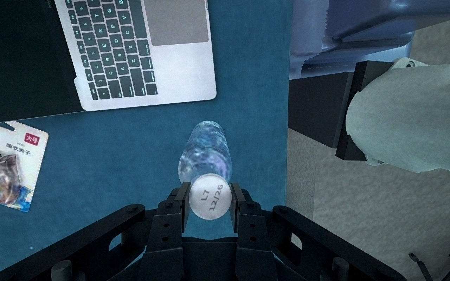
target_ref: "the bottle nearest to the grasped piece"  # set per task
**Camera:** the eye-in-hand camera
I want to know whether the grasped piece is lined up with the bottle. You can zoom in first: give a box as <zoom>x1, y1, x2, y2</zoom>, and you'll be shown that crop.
<zoom>160, 150, 260, 250</zoom>
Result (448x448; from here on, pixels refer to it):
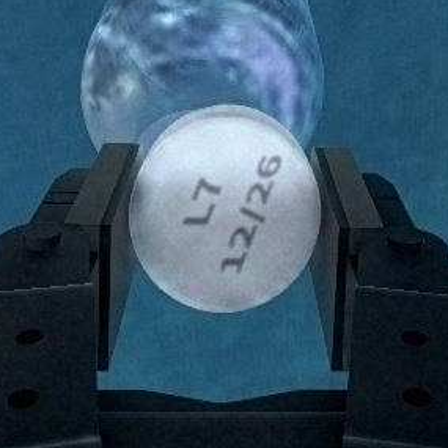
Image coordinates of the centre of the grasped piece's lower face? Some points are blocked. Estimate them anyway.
(226, 192)
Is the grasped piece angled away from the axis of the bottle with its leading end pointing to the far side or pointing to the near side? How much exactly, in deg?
far side, 22°
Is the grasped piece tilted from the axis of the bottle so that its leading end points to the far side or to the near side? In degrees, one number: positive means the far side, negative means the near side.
22
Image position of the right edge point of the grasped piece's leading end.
(312, 193)
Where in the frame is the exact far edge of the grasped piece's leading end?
(222, 283)
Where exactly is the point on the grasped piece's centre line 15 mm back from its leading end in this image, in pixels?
(226, 208)
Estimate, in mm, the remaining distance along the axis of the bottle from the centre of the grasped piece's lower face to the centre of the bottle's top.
8 mm
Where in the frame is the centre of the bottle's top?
(196, 170)
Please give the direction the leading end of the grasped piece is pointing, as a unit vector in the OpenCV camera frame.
[-0.09, 0.11, 0.99]
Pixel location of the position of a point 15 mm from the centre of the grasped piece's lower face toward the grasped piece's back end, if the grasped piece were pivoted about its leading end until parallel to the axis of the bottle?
(225, 241)
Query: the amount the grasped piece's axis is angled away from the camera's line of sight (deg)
10°
